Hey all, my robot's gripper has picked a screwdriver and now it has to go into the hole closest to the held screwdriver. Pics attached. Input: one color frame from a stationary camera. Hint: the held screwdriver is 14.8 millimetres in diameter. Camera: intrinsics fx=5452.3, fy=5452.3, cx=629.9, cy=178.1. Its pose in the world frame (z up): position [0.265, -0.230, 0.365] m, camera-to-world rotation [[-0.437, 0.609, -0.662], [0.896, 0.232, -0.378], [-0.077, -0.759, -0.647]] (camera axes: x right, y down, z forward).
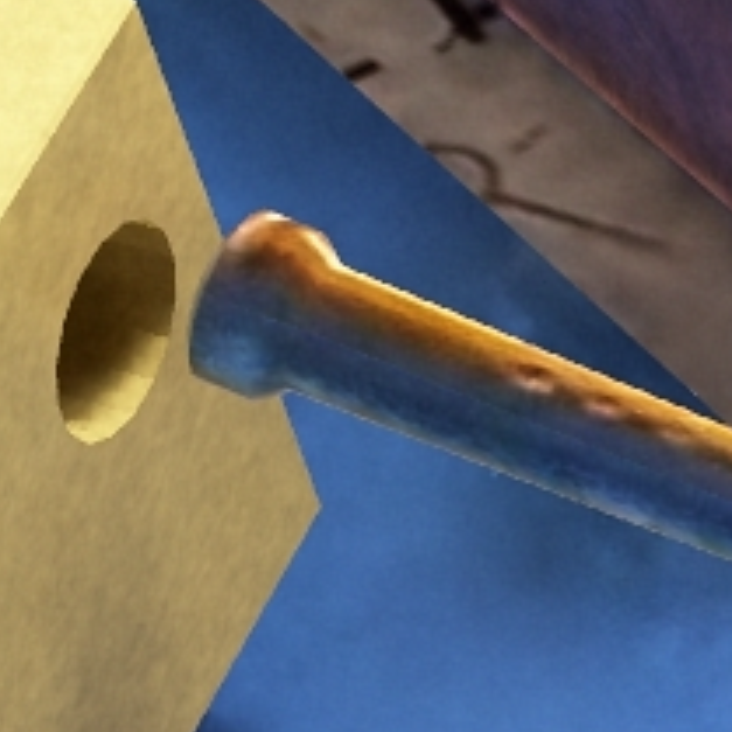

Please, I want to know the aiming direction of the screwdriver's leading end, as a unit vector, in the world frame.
[0.02, -0.98, 0.18]
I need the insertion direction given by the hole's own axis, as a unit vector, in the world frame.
[0.00, -1.00, 0.00]
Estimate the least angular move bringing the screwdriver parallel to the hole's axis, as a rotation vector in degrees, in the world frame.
[11, 0, -1]
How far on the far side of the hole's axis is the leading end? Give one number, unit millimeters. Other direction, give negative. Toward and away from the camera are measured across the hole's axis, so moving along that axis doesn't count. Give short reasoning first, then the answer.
Leading end at (218, 289), hole at (117, 330)
Gap along the axis ≈ 7.7 mm
Pushed straight in, it lands at (136, 266)
Its miss has a component of 1.6 px to the far side
Scale that way ≈ 5.54 px/mm
Offset = 1.6 / 5.54 = 0.3 mm
Answer: 0.3
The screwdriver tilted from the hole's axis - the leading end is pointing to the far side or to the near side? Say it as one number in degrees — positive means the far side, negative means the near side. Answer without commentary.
-9
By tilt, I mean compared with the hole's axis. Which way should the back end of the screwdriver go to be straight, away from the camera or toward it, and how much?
Toward the camera, 9 degrees.
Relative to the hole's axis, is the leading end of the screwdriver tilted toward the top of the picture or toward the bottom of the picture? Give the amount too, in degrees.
up, 6 degrees
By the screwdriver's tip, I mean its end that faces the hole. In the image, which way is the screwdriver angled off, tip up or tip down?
Tip up
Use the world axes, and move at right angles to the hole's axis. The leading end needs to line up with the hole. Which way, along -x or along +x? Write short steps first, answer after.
Move toward the bottom of the picture ≈ 5.5 mm, along [0.73, 0.00, -0.68]
Move to the far side ≈ -0.3 mm, along [-0.68, 0.00, -0.73]
x: 5.5 × 0.73 + -0.3 × -0.68 = 4.2 mm
Answer: +x
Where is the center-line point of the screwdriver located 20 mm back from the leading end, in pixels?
(437, 377)
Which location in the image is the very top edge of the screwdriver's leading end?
(251, 203)
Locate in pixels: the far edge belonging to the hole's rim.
(167, 344)
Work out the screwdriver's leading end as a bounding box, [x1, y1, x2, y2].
[174, 203, 260, 374]
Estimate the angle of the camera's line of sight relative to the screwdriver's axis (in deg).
73 degrees
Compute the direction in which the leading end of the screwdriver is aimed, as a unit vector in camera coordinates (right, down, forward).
[-0.91, -0.35, 0.24]
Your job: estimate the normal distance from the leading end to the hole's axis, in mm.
5.5 mm
